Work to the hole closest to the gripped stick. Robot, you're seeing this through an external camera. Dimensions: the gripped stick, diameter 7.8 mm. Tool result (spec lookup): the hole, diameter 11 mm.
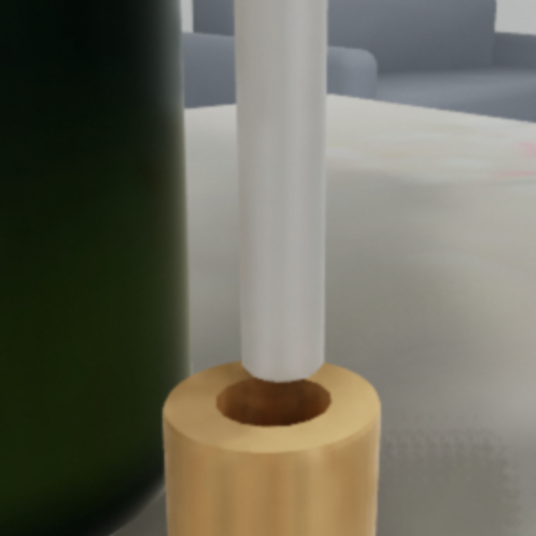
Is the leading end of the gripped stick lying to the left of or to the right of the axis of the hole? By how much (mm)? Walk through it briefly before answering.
Leading end at (282, 367), hole at (274, 399)
Gap along the axis ≈ 2.7 mm
Pushed straight in, it lands at (282, 392)
Its miss has a component of 8.6 px to the right
Scale that way ≈ 10.34 px/mm
Offset = 8.6 / 10.34 = 0.8 mm
So: 0.8 mm right
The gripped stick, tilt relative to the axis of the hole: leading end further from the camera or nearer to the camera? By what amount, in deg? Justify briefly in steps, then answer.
If it were straight, the gripped stick would be seen about 66° from end-on
It's seen about 66° from end-on
Its top leans 66 - 66 = 0°
So: 0°
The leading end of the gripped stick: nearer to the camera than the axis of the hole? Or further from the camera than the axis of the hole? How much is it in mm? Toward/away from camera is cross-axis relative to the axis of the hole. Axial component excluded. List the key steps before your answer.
Leading end at (282, 367), hole at (274, 399)
Gap along the axis ≈ 2.7 mm
Pushed straight in, it lands at (282, 392)
Its miss has a component of 7.3 px further from the camera
Scale that way ≈ 4.5 px/mm
Offset = 7.3 / 4.5 = 1.6 mm
So: 1.6 mm further
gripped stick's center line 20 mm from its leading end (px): (281, 165)
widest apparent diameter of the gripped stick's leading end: 82 px
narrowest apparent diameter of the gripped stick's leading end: 33 px
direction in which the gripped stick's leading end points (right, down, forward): [-0.05, 0.95, 0.31]
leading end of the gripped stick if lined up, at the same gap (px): (274, 374)
